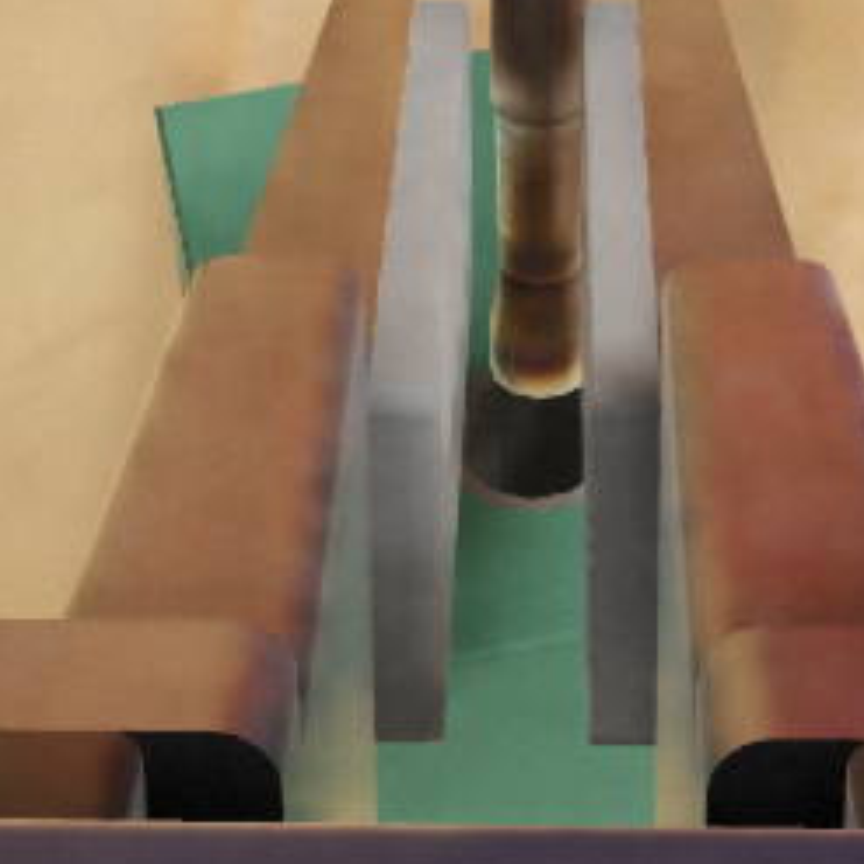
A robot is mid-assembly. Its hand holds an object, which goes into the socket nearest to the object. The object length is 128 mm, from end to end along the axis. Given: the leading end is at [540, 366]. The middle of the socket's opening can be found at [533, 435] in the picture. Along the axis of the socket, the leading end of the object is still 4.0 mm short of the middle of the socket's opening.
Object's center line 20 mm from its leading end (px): [541, 84]
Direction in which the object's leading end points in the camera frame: [0.02, 0.85, 0.52]
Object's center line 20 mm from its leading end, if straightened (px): [535, 136]
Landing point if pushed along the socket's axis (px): [541, 408]
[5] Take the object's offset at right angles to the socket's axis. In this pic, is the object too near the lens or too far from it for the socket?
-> Too far
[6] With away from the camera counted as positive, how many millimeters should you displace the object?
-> -2.0 mm
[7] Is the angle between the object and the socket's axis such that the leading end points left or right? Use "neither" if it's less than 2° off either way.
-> neither
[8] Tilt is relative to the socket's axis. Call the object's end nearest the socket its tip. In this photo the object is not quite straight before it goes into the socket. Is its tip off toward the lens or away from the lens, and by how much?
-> Toward the lens, 13°
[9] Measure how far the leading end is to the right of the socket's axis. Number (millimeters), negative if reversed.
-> 0.5
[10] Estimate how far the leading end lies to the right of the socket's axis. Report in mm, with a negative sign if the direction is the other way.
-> 0.5
